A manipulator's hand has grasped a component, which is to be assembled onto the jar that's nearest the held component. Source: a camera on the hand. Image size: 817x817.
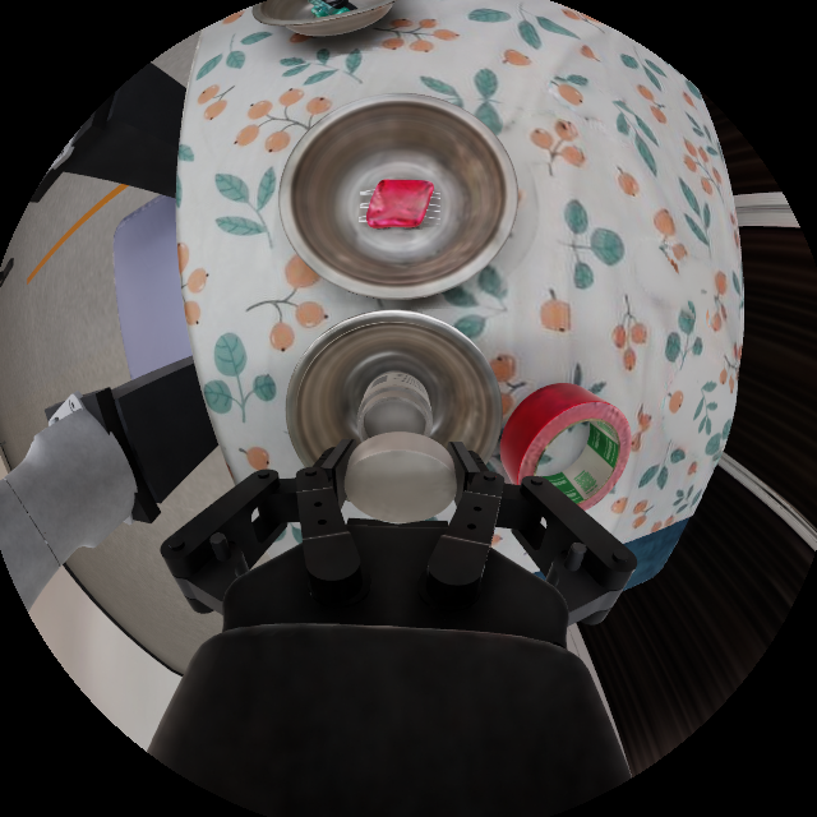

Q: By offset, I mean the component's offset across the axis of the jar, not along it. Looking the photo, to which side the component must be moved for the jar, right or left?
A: Left
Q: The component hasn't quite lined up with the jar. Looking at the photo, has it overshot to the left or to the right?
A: It has overshot to the right.
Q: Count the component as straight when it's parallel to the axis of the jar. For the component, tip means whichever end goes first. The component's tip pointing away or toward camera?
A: toward
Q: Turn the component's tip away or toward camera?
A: away
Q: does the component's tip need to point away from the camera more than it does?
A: yes
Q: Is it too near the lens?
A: No
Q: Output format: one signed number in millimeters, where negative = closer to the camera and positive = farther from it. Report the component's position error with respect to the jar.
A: 3.3
